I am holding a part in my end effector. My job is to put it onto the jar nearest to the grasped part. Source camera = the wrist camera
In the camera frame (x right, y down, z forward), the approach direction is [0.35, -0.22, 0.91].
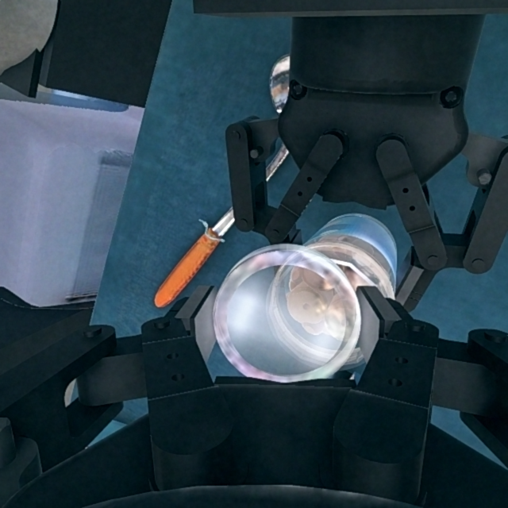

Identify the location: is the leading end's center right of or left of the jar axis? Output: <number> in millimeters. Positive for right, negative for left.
-12.9
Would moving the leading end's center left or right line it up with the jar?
right
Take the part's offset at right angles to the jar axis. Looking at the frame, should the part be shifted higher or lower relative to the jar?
Lower
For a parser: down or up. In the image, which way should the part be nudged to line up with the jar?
down
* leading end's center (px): (285, 311)
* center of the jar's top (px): (322, 313)
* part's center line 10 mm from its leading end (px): (285, 321)
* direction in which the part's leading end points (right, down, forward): [0.10, -0.20, 0.97]
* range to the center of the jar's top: 16.2 cm
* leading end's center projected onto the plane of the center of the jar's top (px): (292, 302)
